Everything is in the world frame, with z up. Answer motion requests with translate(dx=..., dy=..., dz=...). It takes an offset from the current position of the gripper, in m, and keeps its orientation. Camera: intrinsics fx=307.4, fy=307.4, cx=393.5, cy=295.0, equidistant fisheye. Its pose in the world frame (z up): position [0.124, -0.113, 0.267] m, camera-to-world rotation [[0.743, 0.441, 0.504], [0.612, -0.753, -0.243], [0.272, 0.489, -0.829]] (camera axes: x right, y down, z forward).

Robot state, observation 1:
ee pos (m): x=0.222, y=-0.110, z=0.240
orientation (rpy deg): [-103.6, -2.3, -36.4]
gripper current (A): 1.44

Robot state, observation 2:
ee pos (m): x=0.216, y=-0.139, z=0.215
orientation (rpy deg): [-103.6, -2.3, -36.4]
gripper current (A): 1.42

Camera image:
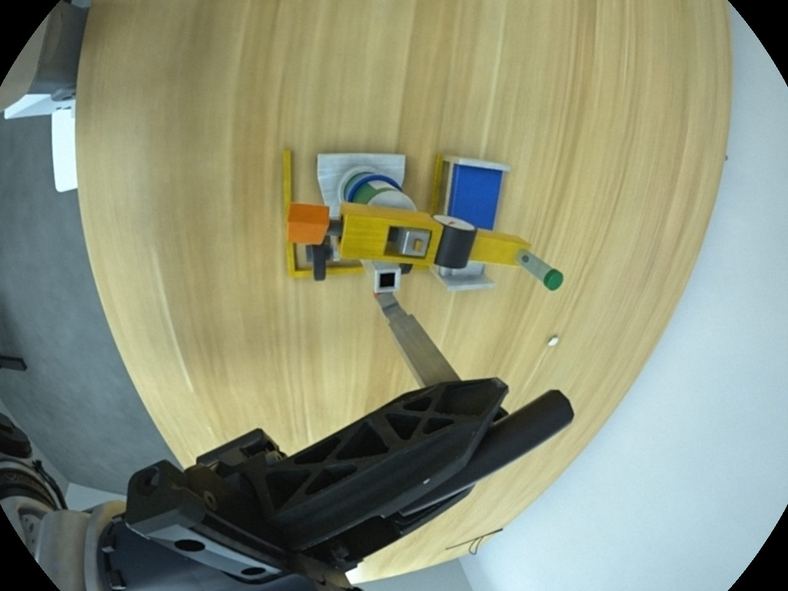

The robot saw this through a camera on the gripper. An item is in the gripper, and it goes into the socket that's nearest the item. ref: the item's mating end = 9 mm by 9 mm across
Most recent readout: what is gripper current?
1.42 A

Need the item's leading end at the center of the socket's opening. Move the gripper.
translate(dx=0.004, dy=0.006, dz=-0.016)

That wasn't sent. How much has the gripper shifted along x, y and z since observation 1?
x=-0.006, y=-0.029, z=-0.025
